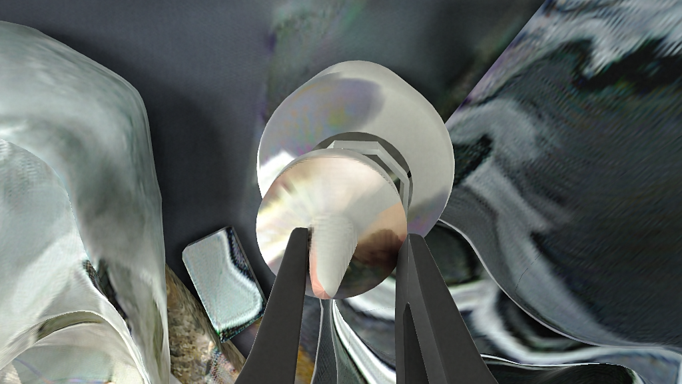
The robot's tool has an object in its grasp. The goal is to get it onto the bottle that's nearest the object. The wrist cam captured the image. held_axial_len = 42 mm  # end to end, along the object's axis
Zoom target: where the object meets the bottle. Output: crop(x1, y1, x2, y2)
crop(190, 90, 450, 350)
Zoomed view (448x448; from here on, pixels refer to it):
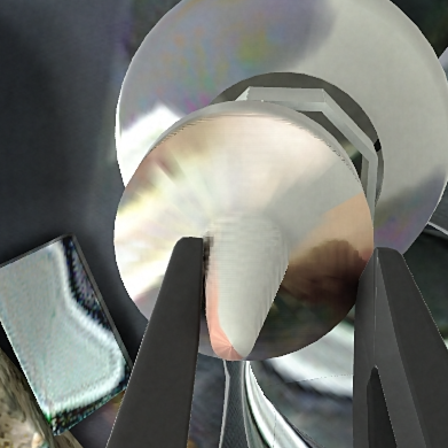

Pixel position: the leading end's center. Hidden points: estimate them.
(246, 214)

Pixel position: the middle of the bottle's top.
(282, 192)

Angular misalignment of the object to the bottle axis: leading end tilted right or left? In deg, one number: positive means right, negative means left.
0

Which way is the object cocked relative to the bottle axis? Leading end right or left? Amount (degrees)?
0 deg

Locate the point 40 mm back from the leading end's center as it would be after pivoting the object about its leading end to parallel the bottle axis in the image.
(229, 344)

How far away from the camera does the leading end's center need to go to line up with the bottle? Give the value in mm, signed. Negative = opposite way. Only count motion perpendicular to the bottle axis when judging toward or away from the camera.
-3.5

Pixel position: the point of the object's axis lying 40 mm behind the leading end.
(232, 338)

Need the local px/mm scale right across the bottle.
6.3

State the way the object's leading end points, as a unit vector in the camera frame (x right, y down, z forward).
[0.02, -0.29, 0.96]

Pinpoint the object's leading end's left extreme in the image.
(130, 206)

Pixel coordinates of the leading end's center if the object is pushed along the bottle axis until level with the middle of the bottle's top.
(247, 210)

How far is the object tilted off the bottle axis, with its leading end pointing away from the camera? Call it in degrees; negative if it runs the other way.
1
